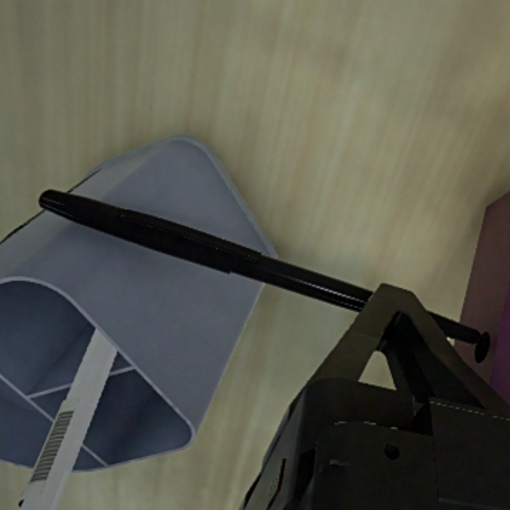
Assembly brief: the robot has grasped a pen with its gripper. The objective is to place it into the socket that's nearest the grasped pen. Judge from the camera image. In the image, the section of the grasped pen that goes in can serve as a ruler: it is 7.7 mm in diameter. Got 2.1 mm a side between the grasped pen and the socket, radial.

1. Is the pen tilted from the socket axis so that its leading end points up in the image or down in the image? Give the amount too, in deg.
Up, 1.3 degrees
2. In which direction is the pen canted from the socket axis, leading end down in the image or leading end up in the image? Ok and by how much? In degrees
Up, 1.3 degrees
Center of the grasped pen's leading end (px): (479, 338)
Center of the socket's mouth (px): (482, 347)
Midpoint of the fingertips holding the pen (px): (390, 302)
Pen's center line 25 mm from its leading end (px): (419, 318)
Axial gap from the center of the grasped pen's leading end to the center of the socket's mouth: 1.5 mm
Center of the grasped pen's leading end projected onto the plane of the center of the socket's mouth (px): (482, 339)
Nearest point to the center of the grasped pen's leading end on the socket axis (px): (478, 346)
